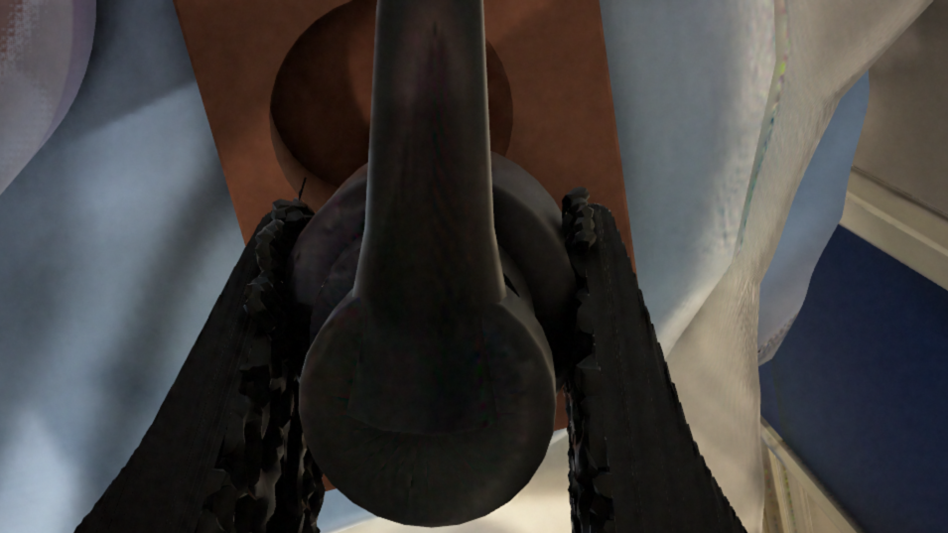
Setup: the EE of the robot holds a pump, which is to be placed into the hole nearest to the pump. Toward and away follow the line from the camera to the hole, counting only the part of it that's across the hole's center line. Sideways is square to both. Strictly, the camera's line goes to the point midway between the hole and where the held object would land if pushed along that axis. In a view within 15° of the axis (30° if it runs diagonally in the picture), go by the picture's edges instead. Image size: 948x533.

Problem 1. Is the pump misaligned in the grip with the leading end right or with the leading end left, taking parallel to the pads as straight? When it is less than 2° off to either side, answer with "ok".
ok
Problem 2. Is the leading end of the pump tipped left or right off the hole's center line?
Right
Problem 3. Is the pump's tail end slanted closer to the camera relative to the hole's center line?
Yes
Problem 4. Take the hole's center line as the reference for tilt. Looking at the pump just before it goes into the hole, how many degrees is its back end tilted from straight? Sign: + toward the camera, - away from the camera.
+13°
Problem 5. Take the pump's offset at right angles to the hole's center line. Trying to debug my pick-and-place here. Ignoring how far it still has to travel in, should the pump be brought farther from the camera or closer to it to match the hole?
Closer
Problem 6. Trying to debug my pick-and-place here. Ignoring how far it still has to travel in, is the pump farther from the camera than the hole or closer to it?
Farther
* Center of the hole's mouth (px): x=393, y=120
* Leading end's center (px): x=442, y=277
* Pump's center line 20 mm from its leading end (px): x=426, y=328
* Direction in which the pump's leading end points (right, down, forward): [0.07, -0.25, 0.97]
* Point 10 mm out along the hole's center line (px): x=402, y=139
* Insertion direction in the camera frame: [-0.17, -0.37, 0.91]
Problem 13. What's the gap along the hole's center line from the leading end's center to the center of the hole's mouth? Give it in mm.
Unclear when looking along the axis: about 20 to 35 mm. A look from the side would settle it.
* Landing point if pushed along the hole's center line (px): x=407, y=196
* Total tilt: 16°
